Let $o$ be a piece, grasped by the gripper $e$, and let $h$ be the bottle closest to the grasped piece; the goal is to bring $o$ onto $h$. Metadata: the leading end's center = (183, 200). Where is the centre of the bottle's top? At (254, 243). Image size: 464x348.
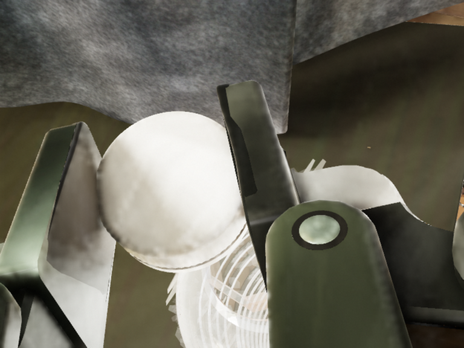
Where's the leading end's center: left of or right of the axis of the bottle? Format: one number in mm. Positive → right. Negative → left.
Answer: -13.0
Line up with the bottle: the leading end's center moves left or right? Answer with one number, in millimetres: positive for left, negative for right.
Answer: -13.0
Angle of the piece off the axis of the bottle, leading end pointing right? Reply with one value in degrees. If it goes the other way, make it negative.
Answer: -8
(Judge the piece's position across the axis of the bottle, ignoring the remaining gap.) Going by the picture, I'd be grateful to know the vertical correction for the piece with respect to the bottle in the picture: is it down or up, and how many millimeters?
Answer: Down, 8.3 mm
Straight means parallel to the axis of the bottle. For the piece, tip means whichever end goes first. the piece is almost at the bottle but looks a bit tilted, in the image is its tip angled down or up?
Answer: its tip is angled up.
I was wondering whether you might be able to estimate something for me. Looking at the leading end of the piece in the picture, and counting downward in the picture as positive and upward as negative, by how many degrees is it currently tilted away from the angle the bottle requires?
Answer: -3°
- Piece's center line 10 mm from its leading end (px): (170, 181)
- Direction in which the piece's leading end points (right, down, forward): [0.13, 0.38, 0.91]
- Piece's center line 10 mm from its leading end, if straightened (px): (163, 180)
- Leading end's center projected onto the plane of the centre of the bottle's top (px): (191, 209)
